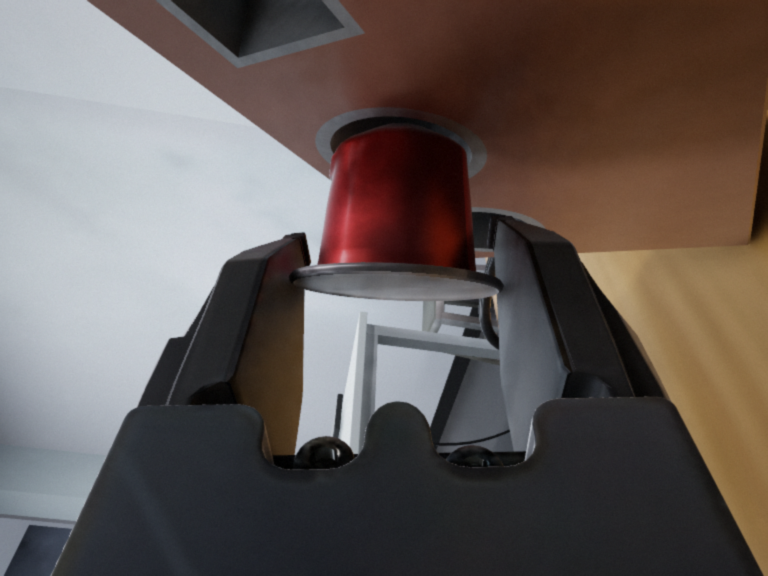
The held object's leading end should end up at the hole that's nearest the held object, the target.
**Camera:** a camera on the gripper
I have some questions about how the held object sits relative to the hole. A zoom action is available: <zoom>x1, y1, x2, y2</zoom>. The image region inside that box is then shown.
<zoom>230, 10, 590, 370</zoom>
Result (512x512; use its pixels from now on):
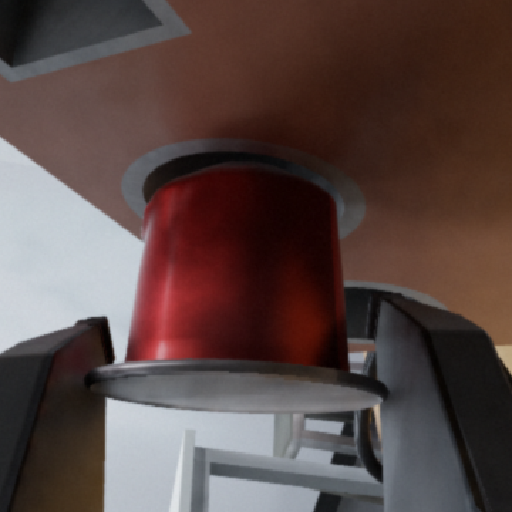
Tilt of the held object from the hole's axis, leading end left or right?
Left
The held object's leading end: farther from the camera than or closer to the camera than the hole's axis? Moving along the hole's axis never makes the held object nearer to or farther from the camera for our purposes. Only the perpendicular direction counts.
Closer
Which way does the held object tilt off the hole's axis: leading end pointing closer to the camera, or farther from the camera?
Closer
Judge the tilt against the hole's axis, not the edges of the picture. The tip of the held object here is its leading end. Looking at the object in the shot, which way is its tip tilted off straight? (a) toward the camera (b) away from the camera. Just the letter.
a
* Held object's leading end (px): (245, 178)
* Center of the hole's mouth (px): (242, 204)
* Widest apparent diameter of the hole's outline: 201 px
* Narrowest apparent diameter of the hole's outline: 93 px
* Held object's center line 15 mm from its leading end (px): (239, 293)
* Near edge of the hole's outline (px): (248, 152)
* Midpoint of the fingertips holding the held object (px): (239, 326)
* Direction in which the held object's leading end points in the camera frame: [0.05, -0.99, 0.13]
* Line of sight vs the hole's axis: 64°
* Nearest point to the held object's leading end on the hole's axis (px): (241, 216)
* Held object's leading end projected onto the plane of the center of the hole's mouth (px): (246, 165)
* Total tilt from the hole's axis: 7°
